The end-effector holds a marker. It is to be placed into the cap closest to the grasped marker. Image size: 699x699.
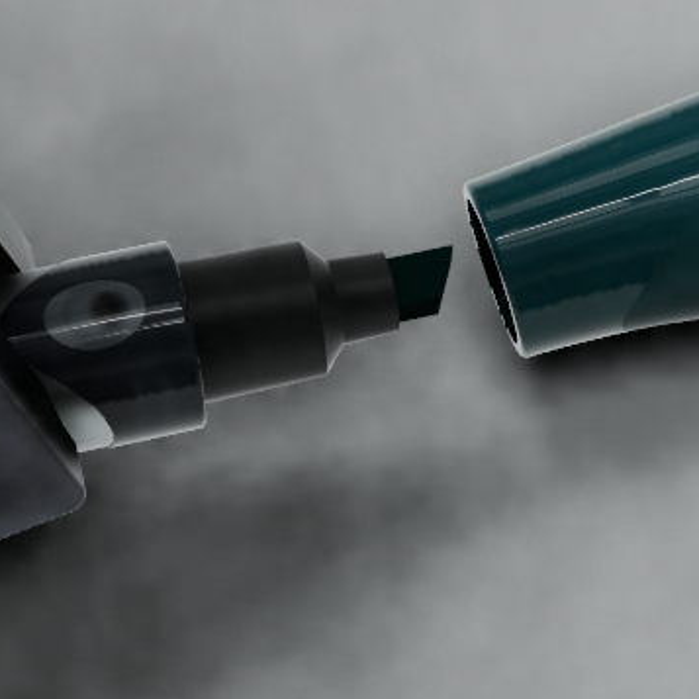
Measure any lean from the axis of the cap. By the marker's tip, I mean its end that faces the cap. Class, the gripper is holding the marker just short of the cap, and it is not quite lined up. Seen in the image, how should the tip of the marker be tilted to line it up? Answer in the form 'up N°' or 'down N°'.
up 7°
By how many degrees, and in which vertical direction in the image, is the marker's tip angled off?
7° down
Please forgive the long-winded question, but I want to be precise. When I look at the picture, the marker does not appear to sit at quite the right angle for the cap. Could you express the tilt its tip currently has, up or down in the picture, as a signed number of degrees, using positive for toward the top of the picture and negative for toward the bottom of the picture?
-7°
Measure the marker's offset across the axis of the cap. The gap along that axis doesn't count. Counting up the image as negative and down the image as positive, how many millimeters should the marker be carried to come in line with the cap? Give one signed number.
+1.2 mm
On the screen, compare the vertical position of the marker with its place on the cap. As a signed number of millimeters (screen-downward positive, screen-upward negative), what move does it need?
+1.2 mm
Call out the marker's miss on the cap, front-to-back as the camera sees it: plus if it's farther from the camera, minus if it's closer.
-4.6 mm
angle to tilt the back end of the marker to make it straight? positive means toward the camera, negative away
-4°
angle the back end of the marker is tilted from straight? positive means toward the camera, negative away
+4°
